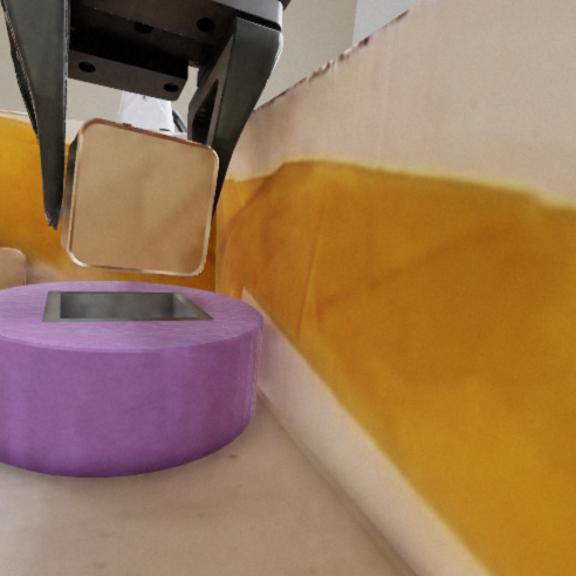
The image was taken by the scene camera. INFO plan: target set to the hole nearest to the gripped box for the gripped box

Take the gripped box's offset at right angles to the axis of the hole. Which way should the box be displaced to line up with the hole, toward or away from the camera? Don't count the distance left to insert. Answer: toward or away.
away

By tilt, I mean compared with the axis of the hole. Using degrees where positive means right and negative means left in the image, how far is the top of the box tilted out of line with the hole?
4°

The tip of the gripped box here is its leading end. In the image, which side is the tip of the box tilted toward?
Left

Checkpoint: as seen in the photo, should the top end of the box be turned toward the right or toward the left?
left
